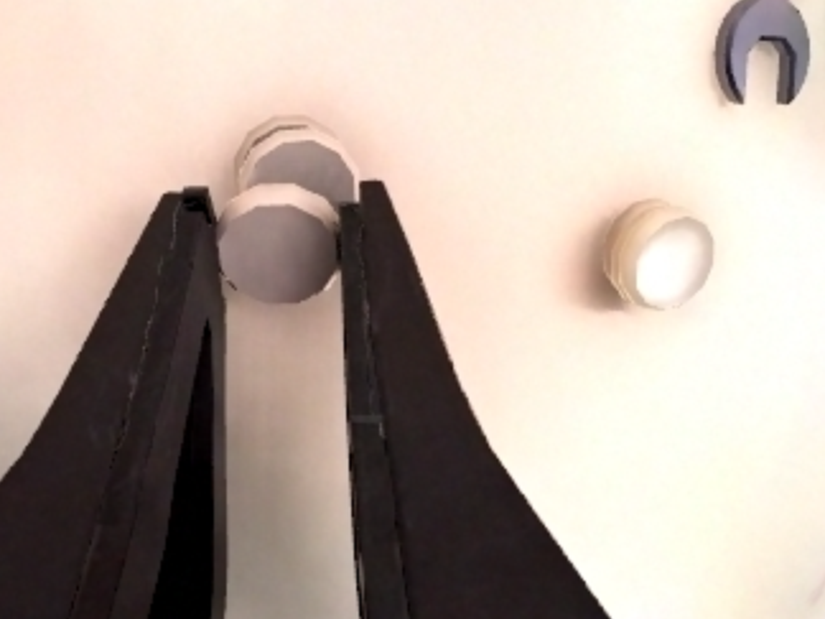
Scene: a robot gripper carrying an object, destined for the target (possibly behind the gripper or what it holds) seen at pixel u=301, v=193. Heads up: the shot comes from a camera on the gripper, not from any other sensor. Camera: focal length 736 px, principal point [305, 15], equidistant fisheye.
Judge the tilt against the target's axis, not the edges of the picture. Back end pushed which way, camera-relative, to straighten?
Toward the camera.
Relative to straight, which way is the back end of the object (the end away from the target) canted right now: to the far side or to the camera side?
Far side
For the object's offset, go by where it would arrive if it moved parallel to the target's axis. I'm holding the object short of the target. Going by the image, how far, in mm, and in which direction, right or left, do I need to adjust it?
4.0 mm, right
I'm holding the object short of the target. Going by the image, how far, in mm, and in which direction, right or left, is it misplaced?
4.0 mm, left
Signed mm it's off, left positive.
4.0 mm
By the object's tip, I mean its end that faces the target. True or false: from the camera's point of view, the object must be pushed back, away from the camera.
False
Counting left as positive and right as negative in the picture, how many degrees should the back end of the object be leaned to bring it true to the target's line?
-9°
